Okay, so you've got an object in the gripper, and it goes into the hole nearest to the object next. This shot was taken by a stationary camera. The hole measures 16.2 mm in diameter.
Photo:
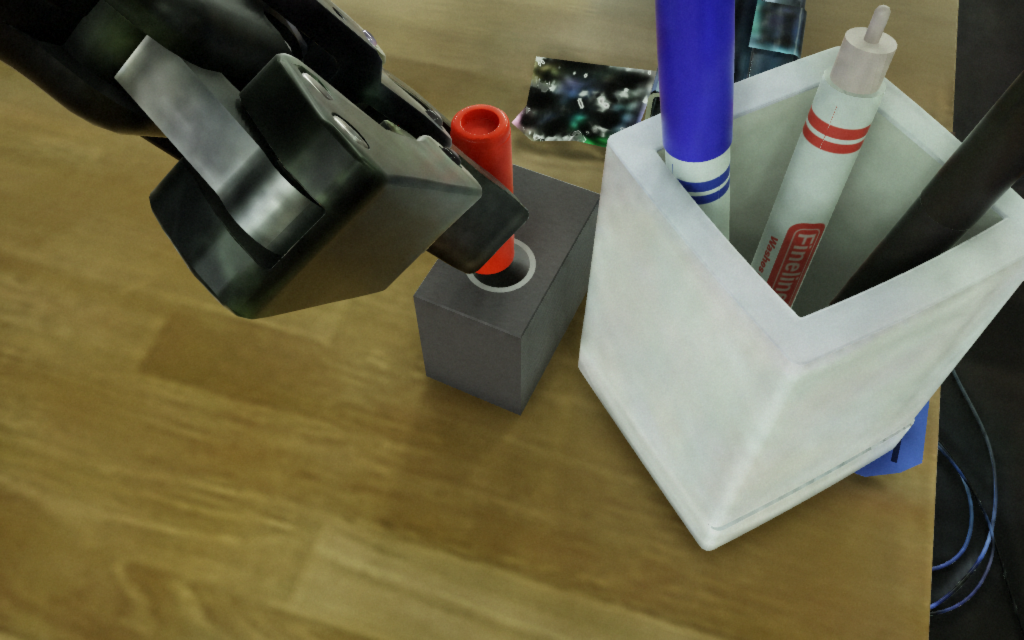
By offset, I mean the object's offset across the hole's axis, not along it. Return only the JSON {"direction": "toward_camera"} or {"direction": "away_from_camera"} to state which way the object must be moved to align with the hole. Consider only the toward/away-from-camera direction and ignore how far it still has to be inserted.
{"direction": "away_from_camera"}
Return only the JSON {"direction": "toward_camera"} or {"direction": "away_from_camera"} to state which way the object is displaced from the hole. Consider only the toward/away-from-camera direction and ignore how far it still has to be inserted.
{"direction": "toward_camera"}
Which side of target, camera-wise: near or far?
Near.
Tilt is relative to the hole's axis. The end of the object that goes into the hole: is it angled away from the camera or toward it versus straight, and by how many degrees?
Toward the camera, 3°
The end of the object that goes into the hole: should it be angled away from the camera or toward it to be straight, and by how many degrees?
Away from the camera, 3°
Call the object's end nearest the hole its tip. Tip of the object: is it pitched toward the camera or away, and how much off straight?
Toward, 3°
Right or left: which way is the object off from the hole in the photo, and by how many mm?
Left, 3.4 mm
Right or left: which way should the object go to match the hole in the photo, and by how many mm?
Right, 3.4 mm
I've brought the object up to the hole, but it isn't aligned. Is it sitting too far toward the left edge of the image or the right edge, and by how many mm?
The left edge, 3.4 mm
